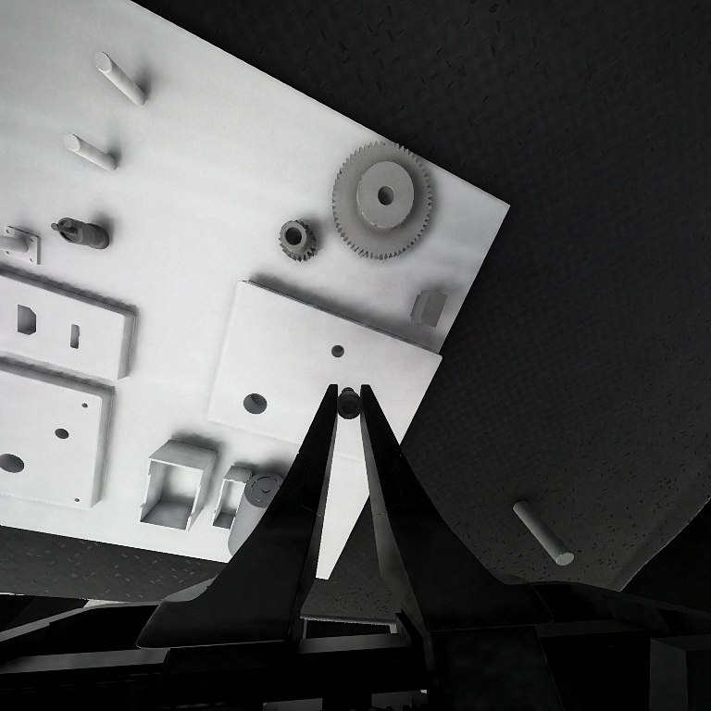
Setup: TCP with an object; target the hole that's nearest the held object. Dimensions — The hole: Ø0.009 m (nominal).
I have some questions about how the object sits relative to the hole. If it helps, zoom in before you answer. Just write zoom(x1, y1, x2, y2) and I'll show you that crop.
zoom(300, 330, 410, 440)
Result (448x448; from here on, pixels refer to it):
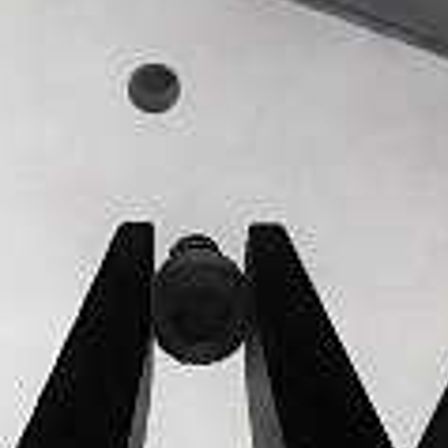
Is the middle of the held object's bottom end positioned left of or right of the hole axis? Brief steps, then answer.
Leading end at (195, 259), hole at (154, 88)
Gap along the axis ≈ 29.3 mm
Pushed straight in, it lands at (188, 188)
Its miss has a component of 30.1 px right
Scale that way ≈ 5.64 px/mm
Offset = 30.1 / 5.64 = 5.3 mm
So: right
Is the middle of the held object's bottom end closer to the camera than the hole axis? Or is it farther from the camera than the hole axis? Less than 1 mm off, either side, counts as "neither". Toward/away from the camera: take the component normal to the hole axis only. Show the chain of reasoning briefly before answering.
Leading end at (195, 259), hole at (154, 88)
Gap along the axis ≈ 29.3 mm
Pushed straight in, it lands at (188, 188)
Its miss has a component of 101.4 px farther from the camera
Scale that way ≈ 5.36 px/mm
Offset = 101.4 / 5.36 = 18.9 mm
So: farther
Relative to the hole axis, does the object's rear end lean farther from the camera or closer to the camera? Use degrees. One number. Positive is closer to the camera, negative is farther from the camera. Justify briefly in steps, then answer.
If it were straight, the object would be seen about 26° from end-on
It's seen about 13° from end-on
Its rear end leans 26 - 13 = 13° closer to the camera, so its leading end points farther from the camera
So: 13
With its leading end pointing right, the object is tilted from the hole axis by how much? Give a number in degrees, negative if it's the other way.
0
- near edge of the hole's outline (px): (153, 63)
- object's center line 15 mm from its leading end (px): (197, 285)
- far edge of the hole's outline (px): (155, 113)
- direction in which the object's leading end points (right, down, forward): [-0.06, -0.05, 1.00]
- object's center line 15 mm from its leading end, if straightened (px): (199, 309)
